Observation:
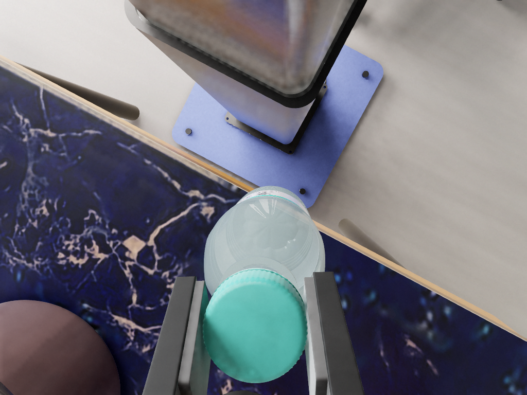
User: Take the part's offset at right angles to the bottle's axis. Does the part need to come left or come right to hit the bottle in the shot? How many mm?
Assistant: Left, 0.6 mm
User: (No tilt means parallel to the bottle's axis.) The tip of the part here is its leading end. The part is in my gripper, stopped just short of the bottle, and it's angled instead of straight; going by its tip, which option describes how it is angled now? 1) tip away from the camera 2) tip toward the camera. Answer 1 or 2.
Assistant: 1
